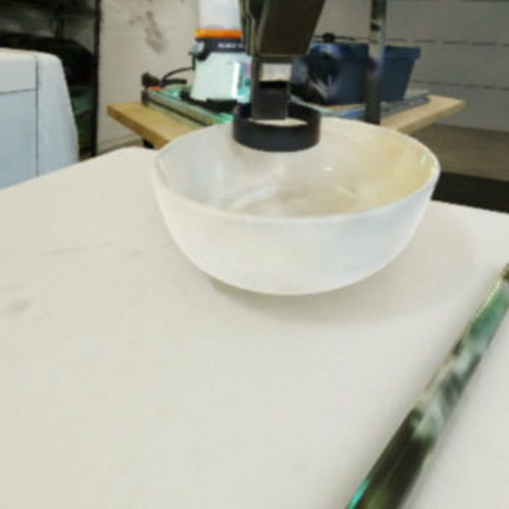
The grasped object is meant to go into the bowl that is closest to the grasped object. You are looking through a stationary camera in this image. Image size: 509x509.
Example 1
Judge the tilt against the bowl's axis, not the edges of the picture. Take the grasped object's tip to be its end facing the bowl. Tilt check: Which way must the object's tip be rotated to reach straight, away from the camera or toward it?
The tip must be rotated 3° toward the camera.

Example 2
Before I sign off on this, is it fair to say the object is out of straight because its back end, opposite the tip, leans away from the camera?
No

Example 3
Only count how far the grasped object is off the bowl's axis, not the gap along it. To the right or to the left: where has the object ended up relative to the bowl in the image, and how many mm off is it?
To the left, 12 mm

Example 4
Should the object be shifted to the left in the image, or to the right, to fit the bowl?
It should be shifted to the right.

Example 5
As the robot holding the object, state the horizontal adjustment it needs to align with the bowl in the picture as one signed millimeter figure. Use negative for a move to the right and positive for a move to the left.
-12 mm

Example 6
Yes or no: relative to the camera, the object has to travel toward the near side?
Yes

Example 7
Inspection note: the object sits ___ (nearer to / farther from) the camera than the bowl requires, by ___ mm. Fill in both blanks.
Farther from, 15 mm

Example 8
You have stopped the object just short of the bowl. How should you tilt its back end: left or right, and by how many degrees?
Left, 3°

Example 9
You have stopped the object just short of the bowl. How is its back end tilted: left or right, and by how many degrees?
Right, 3°

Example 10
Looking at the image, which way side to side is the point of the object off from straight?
Left
